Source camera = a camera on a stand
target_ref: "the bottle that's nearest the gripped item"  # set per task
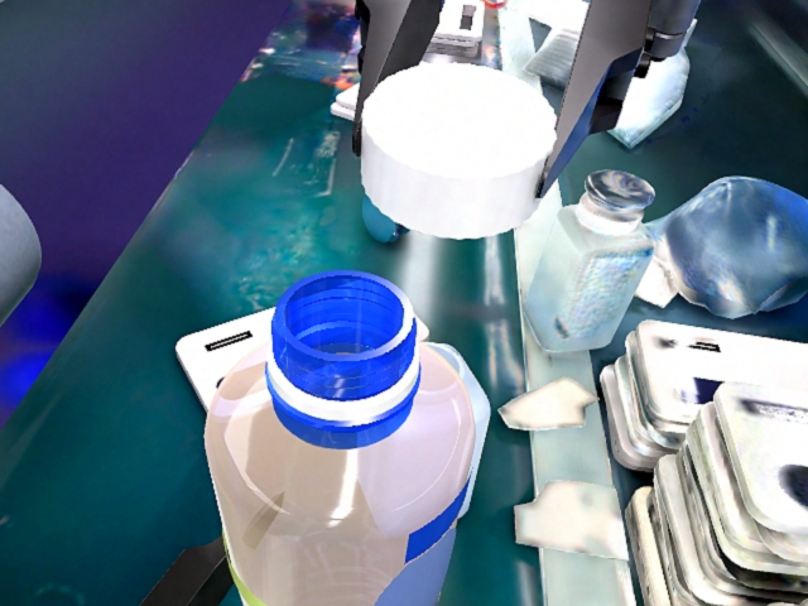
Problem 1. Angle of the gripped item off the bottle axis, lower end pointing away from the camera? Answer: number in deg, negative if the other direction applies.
8
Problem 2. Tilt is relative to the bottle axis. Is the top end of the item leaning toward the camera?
Yes
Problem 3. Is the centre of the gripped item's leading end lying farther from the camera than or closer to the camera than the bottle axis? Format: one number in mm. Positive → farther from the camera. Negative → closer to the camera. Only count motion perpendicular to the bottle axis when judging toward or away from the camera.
10.2
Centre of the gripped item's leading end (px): (452, 177)
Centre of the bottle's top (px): (344, 312)
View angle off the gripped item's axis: 52 degrees
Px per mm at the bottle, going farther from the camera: 3.0
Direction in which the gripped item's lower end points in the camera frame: [-0.05, 0.66, 0.75]
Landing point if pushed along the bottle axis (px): (437, 290)
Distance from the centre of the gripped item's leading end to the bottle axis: 22.6 mm
